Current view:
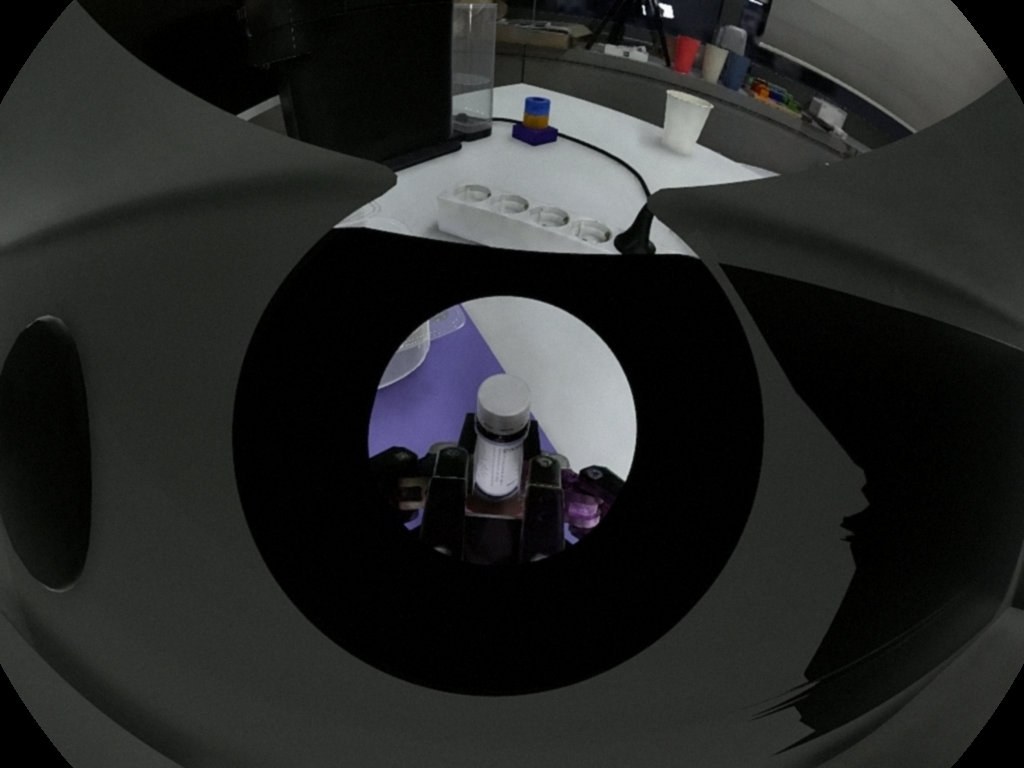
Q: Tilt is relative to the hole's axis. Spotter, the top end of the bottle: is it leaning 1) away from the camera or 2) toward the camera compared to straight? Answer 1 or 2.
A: 1
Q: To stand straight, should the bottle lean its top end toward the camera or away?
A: toward
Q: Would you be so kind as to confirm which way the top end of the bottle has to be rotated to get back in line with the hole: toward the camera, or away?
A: Toward
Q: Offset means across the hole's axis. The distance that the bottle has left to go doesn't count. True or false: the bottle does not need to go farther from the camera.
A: False
